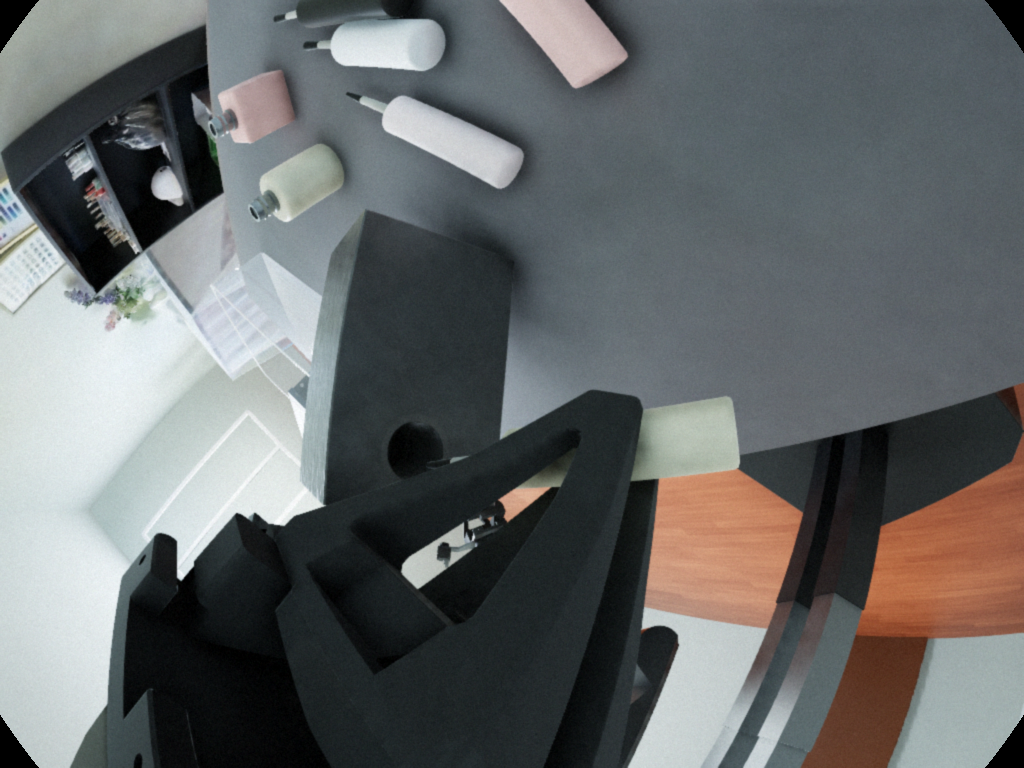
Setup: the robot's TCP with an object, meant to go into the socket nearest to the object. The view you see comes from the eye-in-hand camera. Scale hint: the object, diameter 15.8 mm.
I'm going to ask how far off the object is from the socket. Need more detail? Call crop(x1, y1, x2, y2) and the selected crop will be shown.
crop(300, 280, 580, 560)
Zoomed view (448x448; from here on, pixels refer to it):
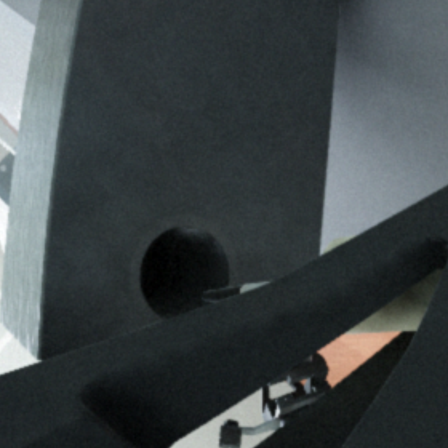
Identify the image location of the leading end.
(204, 296)
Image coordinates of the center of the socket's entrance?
(186, 275)
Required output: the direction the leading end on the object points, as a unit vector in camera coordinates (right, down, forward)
[-0.85, 0.17, 0.50]
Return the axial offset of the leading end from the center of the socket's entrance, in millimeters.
17.5 mm
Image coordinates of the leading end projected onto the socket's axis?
(223, 282)
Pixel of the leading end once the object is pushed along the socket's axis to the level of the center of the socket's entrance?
(168, 287)
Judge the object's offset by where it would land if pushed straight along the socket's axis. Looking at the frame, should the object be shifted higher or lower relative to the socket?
Higher
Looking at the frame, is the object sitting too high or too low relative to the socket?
Too low
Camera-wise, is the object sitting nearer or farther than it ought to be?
nearer
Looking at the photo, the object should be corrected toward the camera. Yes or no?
No
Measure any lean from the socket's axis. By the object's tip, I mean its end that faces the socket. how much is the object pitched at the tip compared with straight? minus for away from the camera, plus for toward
+19°
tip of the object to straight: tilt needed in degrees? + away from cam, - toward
+19°
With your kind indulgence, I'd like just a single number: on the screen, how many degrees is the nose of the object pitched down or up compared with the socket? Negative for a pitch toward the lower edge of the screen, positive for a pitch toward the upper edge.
-12°
